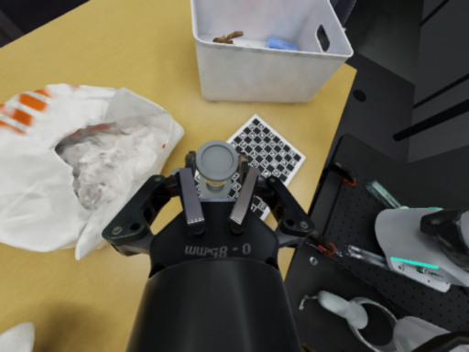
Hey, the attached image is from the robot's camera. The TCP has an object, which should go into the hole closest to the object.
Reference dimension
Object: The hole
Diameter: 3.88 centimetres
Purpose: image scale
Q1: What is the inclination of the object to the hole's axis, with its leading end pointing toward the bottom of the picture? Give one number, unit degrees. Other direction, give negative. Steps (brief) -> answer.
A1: Leading end at (216, 174)
50 mm back along its center line: (217, 161)
If it were straight, that would be at (218, 161)
The difference has a component of 0.0 px toward the bottom of the picture
At about 0.81 px/mm, that's 0.0 / 0.81 = 0.0 mm
Its rear end leans asin(0.0 / 50) = 0° that way
Answer: 0
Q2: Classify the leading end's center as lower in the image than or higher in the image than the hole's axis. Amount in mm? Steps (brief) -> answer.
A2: Leading end at (216, 174), hole at (215, 183)
Gap along the axis ≈ 104.0 mm
Pushed straight in, it lands at (213, 189)
Its miss has a component of 6.0 px toward the bottom of the picture
Scale that way ≈ 0.46 px/mm
Offset = 6.0 / 0.46 = 13.0 mm
Answer: Lower, 13.0 mm
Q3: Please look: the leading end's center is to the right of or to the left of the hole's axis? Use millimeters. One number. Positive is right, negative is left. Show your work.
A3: Leading end at (216, 174), hole at (215, 183)
Gap along the axis ≈ 104.0 mm
Pushed straight in, it lands at (213, 189)
Its miss has a component of 1.3 px left
Scale that way ≈ 0.48 px/mm
Offset = 1.3 / 0.48 = 2.7 mm
Answer: -2.7
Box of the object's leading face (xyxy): [203, 163, 228, 186]
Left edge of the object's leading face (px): (203, 174)
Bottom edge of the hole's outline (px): (215, 192)
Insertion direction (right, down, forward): [-0.16, 0.30, 0.94]
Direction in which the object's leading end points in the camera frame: [-0.14, 0.30, 0.94]
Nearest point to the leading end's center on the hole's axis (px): (218, 166)
